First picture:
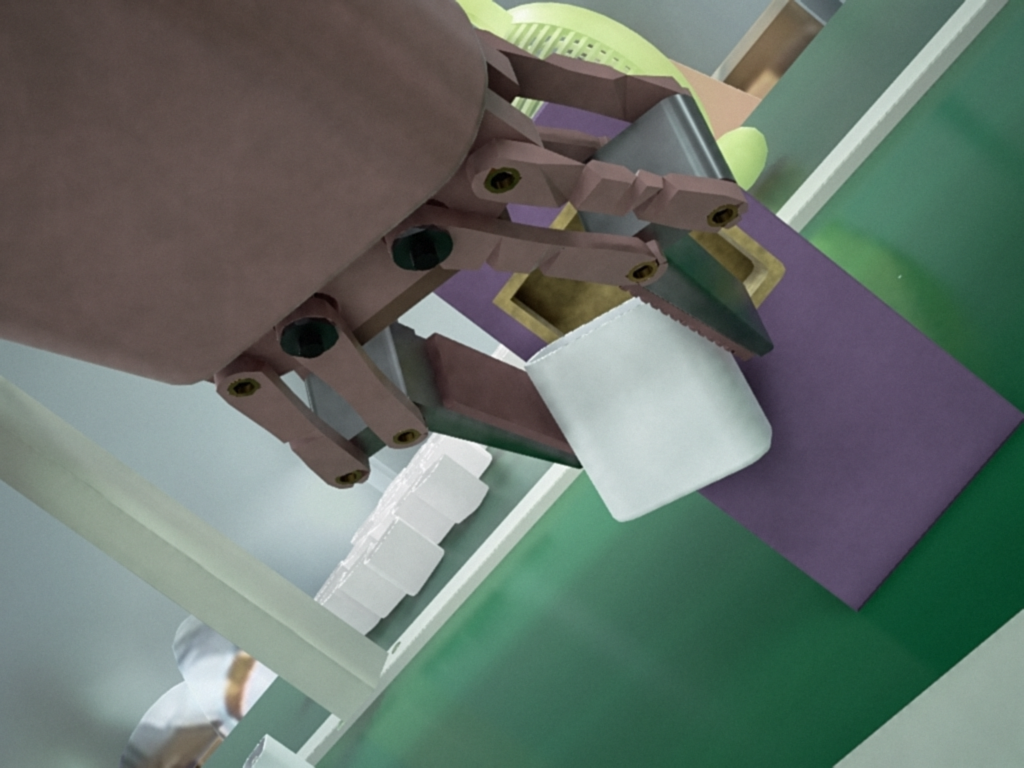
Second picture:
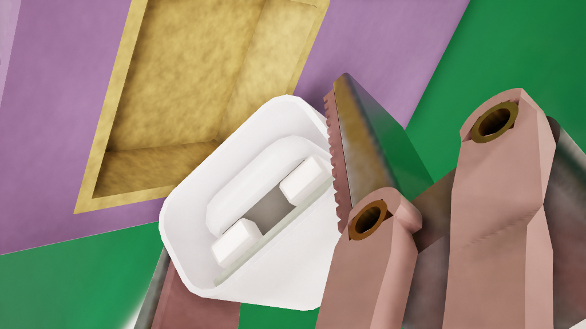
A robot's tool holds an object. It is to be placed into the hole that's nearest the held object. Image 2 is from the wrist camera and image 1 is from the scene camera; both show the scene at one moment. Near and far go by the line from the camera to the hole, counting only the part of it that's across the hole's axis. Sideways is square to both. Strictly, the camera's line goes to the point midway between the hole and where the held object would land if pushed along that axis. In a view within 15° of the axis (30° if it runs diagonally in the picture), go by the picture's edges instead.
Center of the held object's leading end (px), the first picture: (657,384)
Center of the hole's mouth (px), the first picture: (641,284)
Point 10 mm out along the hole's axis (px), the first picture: (646,288)
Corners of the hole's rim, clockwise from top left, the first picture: (623,150), (772,269), (657,412), (509,299)
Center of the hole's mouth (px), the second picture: (214,94)
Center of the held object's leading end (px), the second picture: (270,175)
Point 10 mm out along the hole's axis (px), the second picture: (244,115)
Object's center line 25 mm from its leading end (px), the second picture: (321,253)
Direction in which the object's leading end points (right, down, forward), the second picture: [-0.49, -0.70, 0.52]
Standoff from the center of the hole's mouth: 10.2 mm
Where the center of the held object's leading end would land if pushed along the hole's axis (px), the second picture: (243,154)
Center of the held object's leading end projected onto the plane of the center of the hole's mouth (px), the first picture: (652,377)
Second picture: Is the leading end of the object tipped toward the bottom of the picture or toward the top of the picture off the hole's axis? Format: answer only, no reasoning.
Up
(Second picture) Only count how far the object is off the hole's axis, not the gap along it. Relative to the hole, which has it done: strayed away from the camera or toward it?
away
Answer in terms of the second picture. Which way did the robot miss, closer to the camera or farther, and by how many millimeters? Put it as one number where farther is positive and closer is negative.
+23.9 mm
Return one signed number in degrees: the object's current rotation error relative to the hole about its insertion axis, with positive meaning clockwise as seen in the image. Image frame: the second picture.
22
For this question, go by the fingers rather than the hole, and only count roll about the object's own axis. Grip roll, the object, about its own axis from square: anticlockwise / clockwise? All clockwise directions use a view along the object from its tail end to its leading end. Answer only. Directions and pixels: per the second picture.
Clockwise
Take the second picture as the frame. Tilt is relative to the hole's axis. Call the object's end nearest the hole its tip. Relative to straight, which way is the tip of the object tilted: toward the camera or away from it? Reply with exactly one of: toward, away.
away
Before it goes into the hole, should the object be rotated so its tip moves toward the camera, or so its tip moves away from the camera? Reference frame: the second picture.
It should be rotated so its tip moves toward the camera.
